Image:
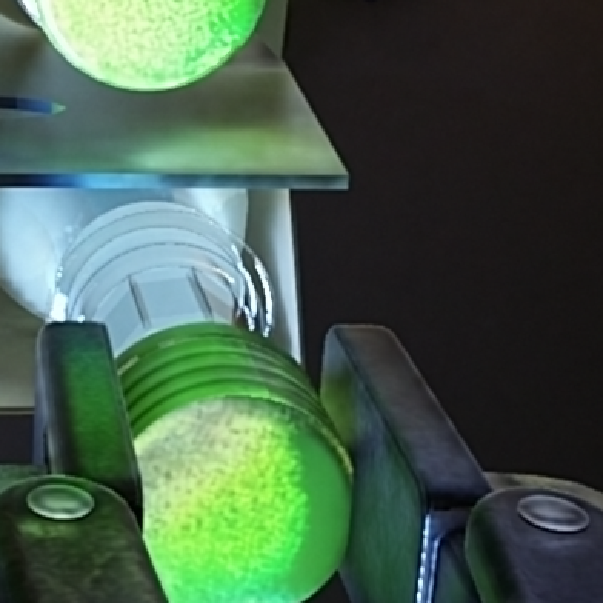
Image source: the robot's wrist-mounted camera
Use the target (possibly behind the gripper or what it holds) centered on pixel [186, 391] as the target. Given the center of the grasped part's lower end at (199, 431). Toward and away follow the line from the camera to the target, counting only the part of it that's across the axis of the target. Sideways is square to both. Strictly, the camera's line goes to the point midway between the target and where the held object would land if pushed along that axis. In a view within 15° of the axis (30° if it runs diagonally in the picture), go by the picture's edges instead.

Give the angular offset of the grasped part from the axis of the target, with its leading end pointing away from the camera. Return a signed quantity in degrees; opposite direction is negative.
0

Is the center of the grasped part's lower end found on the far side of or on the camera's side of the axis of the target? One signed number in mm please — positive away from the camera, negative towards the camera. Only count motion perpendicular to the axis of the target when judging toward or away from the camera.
-2.0

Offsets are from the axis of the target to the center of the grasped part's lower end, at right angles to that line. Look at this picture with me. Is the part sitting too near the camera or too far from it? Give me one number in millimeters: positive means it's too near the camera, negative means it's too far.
+2.0 mm

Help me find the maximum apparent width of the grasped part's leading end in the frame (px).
242 px

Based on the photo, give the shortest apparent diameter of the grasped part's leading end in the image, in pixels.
216 px

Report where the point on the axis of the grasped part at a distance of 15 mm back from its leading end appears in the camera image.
(227, 502)

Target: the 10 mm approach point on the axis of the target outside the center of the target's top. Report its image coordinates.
(200, 432)

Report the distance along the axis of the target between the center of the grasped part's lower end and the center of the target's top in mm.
13.3 mm

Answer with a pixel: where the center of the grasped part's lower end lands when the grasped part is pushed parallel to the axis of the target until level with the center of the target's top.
(180, 377)
